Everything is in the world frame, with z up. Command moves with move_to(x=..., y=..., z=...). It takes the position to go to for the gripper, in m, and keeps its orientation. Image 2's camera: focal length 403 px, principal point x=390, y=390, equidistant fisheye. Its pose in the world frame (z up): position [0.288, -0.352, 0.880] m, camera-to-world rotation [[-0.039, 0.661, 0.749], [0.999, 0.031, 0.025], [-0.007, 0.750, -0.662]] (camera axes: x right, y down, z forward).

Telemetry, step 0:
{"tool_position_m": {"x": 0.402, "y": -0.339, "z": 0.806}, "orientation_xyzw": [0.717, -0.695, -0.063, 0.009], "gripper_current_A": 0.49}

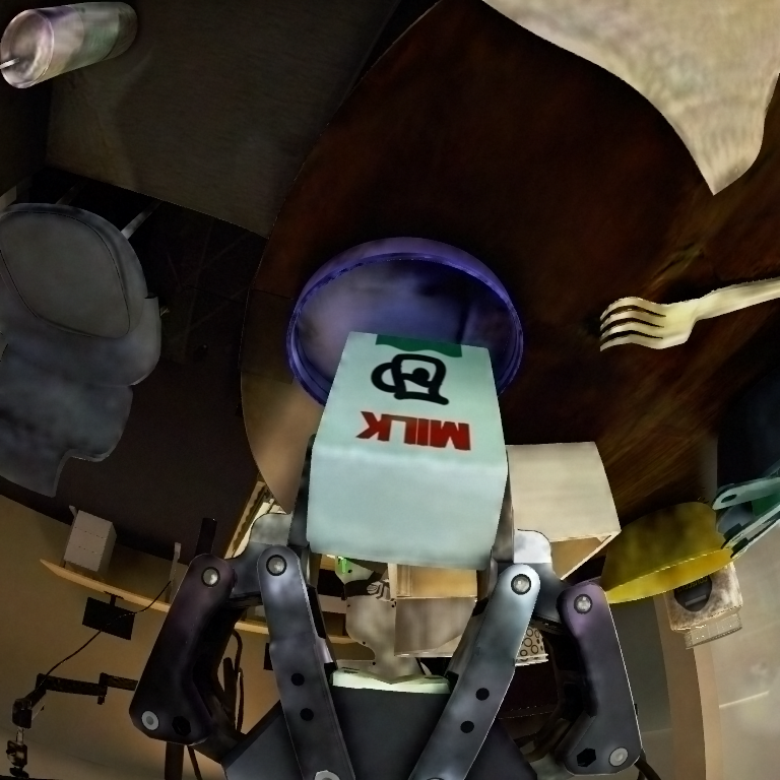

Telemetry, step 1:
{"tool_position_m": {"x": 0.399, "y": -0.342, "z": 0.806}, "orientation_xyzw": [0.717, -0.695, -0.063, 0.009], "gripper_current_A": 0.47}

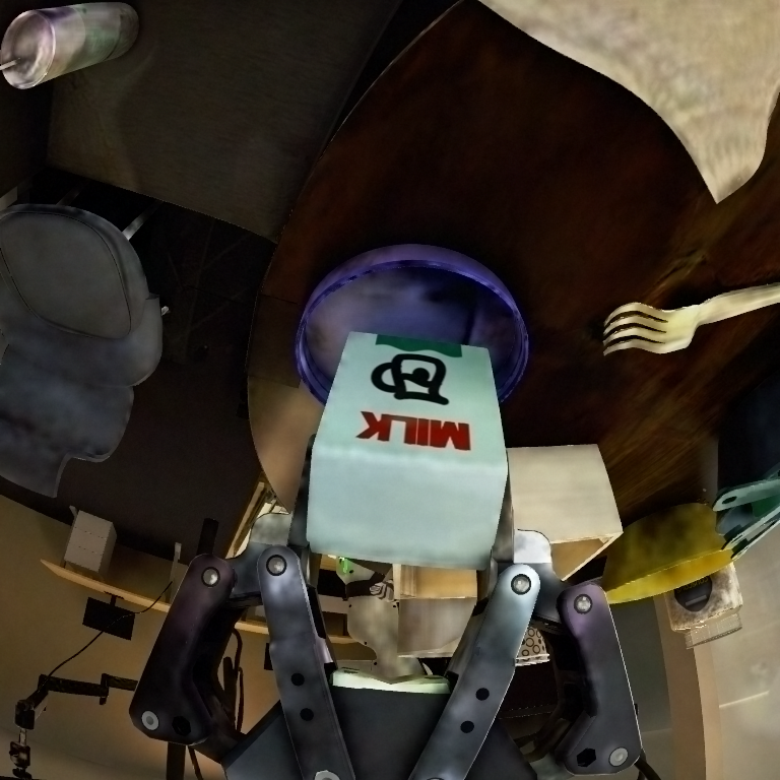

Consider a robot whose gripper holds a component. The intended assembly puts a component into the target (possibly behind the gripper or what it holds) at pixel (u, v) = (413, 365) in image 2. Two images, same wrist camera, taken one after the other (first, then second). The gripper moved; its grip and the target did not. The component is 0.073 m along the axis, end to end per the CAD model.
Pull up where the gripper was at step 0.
{"x": 0.402, "y": -0.339, "z": 0.806}
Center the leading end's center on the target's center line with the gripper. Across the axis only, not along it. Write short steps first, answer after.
Now at {"x": 0.399, "y": -0.342, "z": 0.806}
Move by {"x": -0.005, "y": 0.000, "z": 0.000}
x: 0.399 - 0.005 = 0.394
y: -0.342 + 0.000 = -0.342
z: 0.806 + 0.000 = 0.806
So: move_to(x=0.394, y=-0.342, z=0.806)
